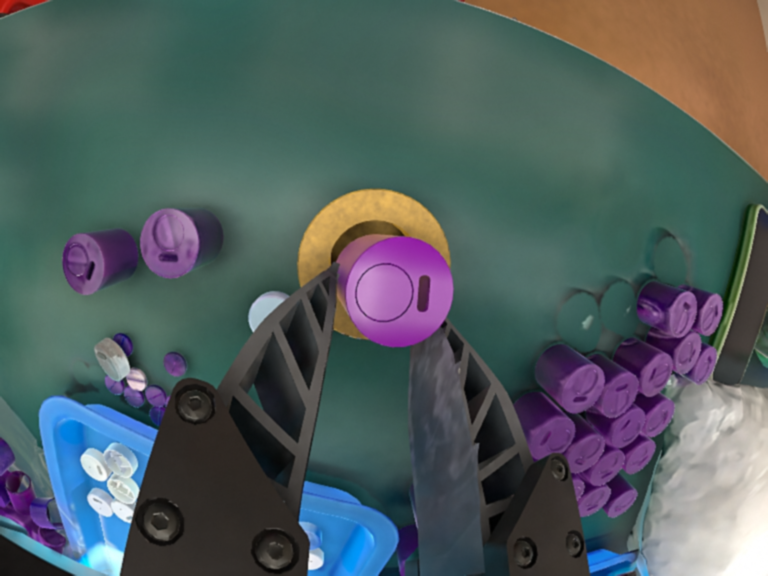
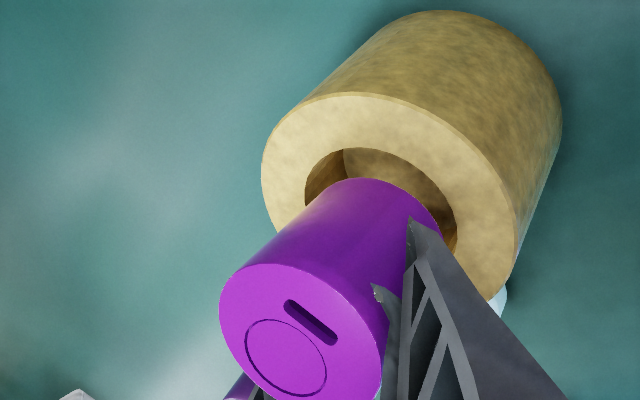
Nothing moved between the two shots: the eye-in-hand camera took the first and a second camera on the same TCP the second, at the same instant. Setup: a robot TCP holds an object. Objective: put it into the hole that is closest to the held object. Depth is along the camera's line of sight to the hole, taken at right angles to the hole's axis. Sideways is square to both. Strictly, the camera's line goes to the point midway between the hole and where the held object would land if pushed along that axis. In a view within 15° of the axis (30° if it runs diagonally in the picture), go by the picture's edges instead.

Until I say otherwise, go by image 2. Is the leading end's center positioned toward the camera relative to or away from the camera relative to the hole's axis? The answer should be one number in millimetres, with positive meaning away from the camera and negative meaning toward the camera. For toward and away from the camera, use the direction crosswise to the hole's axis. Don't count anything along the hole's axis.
0

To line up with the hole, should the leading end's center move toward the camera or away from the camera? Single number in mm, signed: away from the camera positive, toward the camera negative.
0

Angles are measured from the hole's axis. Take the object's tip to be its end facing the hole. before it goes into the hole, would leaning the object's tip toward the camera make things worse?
no
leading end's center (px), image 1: (375, 277)
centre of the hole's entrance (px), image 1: (375, 267)
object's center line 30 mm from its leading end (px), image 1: (401, 293)
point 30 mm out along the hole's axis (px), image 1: (384, 286)
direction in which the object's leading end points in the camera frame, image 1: [-0.23, -0.16, 0.96]
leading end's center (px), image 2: (374, 244)
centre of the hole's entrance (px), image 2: (376, 219)
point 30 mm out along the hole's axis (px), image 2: (301, 328)
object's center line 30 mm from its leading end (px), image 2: (295, 343)
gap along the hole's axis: 6 mm
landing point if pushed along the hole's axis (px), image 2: (386, 227)
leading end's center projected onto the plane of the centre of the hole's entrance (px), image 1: (374, 273)

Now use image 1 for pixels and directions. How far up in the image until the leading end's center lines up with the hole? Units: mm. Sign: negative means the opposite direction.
2

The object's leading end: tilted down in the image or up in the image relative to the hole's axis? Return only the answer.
down
